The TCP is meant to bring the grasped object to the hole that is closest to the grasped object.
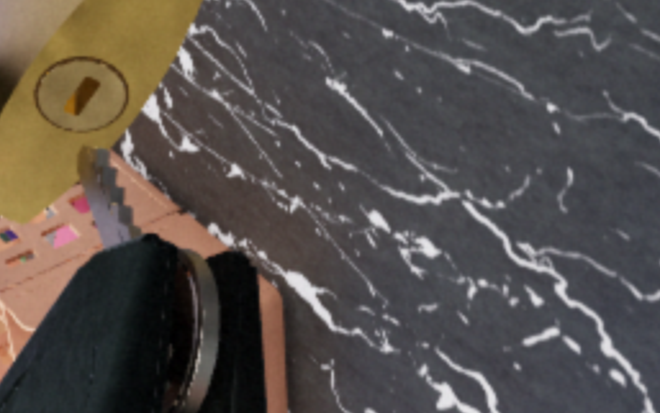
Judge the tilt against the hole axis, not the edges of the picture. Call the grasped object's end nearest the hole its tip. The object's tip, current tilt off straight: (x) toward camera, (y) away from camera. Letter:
y

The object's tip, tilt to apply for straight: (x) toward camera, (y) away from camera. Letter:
x

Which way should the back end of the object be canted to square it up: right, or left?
It should be canted left.

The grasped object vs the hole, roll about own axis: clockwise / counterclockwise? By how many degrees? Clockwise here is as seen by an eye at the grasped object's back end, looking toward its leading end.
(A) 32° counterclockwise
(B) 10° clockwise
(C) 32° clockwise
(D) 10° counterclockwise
D

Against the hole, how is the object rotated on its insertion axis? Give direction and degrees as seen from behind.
Anticlockwise 10°

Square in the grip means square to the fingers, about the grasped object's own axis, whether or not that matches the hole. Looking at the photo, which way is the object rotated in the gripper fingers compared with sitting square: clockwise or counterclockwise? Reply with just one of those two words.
counterclockwise

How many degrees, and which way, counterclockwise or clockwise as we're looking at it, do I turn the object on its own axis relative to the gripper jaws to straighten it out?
12 degrees clockwise
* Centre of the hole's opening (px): (81, 96)
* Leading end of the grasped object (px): (85, 151)
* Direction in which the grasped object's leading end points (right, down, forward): [-0.22, -0.56, 0.80]
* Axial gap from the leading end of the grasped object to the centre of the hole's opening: 11.3 mm
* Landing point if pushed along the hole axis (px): (84, 93)
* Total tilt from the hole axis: 12°
